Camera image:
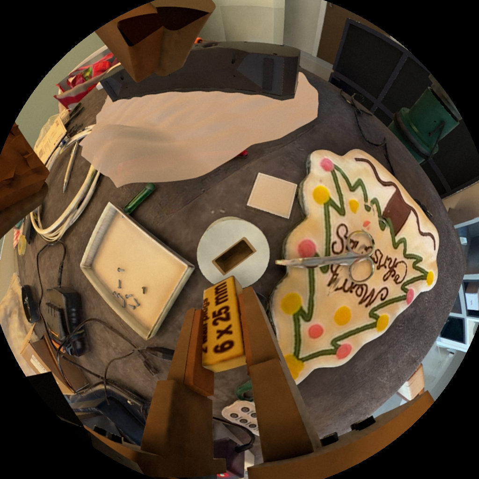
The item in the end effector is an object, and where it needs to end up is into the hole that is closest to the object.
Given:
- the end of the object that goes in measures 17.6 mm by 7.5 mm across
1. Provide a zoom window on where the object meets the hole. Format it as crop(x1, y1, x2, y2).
crop(130, 170, 350, 390)
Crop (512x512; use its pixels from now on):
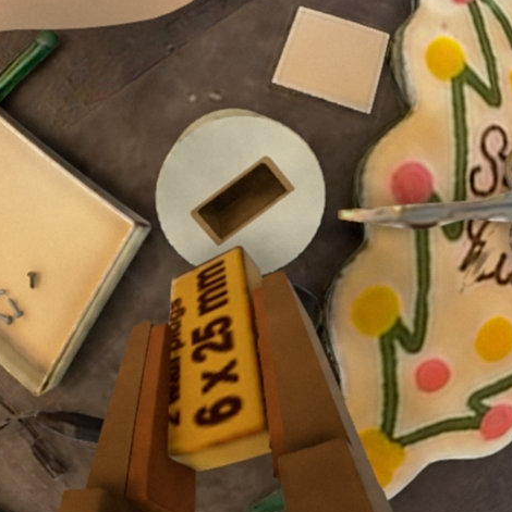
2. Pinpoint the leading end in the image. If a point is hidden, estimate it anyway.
[214, 270]
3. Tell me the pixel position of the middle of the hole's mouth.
[242, 201]
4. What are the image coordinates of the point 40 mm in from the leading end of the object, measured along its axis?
[223, 445]
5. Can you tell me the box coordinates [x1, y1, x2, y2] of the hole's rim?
[195, 159, 287, 240]
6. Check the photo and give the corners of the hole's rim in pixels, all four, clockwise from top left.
[195, 211], [264, 159], [287, 190], [220, 240]
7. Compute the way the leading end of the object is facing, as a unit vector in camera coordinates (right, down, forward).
[-0.10, -0.42, 0.90]
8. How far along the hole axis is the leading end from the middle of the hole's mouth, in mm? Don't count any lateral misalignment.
9 mm
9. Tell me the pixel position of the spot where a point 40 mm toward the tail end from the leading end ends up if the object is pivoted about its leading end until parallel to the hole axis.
[222, 401]
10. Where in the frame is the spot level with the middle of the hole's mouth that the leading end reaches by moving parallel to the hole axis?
[214, 253]
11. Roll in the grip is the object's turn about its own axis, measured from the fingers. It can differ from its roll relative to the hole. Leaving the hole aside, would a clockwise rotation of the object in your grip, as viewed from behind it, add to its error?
No
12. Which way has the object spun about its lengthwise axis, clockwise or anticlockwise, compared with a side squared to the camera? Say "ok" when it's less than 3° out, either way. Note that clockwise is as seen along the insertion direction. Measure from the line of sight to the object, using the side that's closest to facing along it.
anticlockwise
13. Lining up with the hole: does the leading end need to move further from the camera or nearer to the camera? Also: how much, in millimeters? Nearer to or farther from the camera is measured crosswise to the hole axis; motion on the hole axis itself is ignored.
nearer, 12 mm
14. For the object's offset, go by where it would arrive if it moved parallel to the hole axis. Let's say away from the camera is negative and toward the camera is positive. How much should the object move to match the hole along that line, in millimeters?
+12 mm
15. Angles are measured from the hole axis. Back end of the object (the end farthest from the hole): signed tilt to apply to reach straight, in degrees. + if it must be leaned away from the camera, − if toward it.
-15°
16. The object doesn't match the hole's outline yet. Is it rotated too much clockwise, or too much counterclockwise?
It's rotated too much clockwise.
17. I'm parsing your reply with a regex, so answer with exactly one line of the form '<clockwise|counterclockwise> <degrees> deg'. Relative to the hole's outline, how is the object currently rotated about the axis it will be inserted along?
clockwise 5 deg
